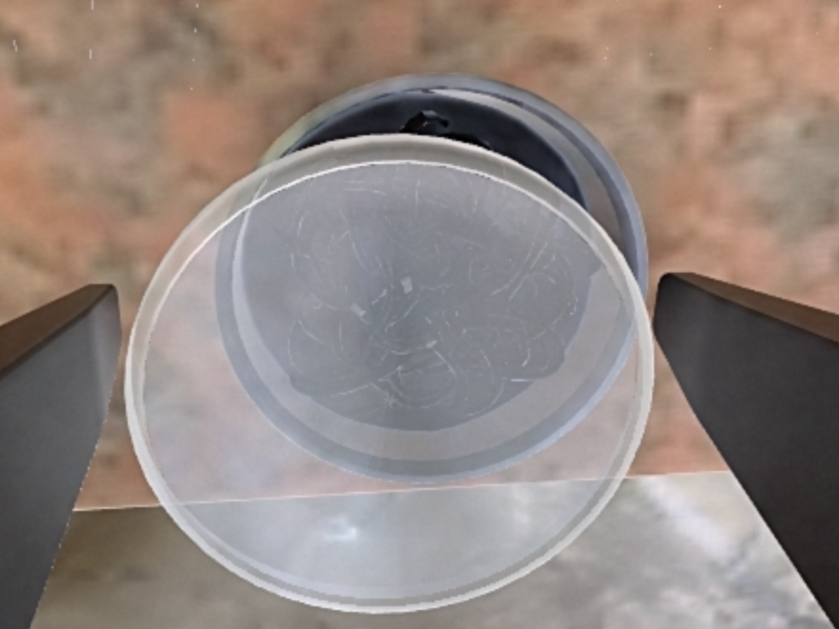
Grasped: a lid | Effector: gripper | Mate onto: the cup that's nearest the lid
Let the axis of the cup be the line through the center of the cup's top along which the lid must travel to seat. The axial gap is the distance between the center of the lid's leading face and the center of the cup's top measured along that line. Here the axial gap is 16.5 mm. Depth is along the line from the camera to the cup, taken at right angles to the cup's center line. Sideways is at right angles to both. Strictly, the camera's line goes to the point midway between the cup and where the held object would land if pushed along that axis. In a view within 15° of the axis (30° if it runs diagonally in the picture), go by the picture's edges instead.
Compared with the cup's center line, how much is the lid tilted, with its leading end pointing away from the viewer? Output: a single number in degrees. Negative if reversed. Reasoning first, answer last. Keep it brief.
Leading end at [385, 383]
10 mm back along its center line: [393, 418]
If it were straight, that would be at [393, 414]
The difference has a component of 3.3 px away from the viewer
At about 6.09 px/mm, that's 3.3 / 6.09 = 0.5 mm
Its back end leans asin(0.5 / 10) = 3° that way, so its leading end points toward the viewer
Answer: -3
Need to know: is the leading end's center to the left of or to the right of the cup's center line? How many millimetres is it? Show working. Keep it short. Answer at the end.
Leading end at [385, 383], cup at [431, 294]
Gap along the axis ≈ 16.5 mm
Pushed straight on, it lands at [373, 340]
Its miss has a component of 71.2 px to the left
Scale that way ≈ 5.51 px/mm
Offset = 71.2 / 5.51 = 12.9 mm
Answer: Left, 12.9 mm
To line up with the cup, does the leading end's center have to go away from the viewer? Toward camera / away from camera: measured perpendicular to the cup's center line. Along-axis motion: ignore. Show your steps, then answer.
Leading end at [385, 383], cup at [431, 294]
Gap along the axis ≈ 16.5 mm
Pushed straight on, it lands at [373, 340]
Its miss has a component of 23.6 px away from the viewer
Scale that way ≈ 5.12 px/mm
Offset = 23.6 / 5.12 = 4.6 mm
Answer: No
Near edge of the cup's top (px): [354, 88]
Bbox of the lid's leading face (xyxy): [132, 135, 639, 586]
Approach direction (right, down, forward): [-0.01, -0.23, 0.97]
